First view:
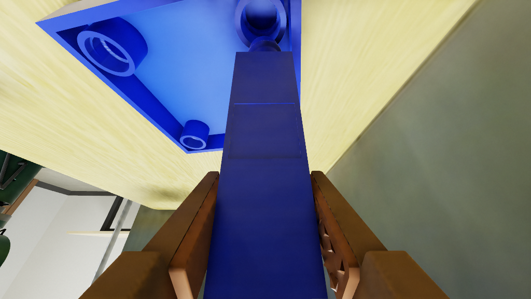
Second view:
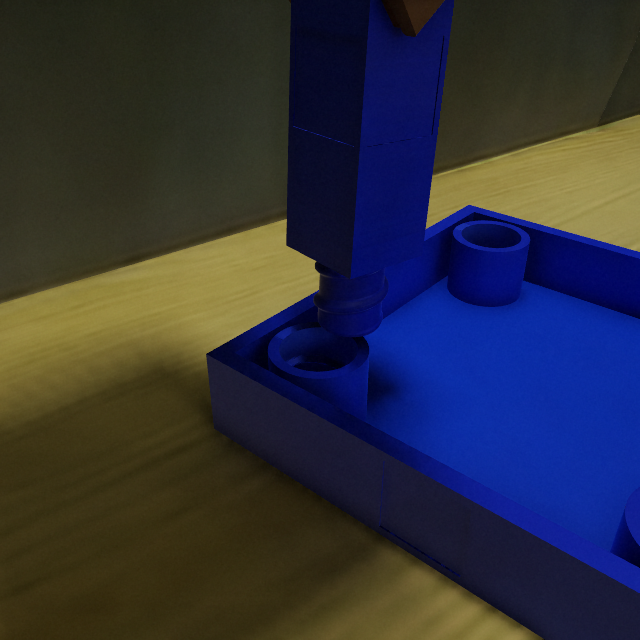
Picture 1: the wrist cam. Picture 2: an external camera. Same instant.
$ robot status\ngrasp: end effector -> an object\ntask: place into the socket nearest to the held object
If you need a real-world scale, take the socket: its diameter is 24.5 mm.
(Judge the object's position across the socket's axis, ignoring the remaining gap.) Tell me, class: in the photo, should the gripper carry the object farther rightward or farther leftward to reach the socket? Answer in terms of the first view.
It should carry it farther leftward.
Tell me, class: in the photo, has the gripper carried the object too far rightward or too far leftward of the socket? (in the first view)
It has carried it too far rightward.
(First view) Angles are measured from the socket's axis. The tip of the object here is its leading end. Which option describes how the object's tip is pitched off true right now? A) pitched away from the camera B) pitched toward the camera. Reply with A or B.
B
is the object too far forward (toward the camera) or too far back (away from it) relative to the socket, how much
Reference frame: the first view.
too far back, 14 mm
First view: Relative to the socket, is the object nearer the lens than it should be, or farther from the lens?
Farther
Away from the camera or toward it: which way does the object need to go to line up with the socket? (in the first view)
toward
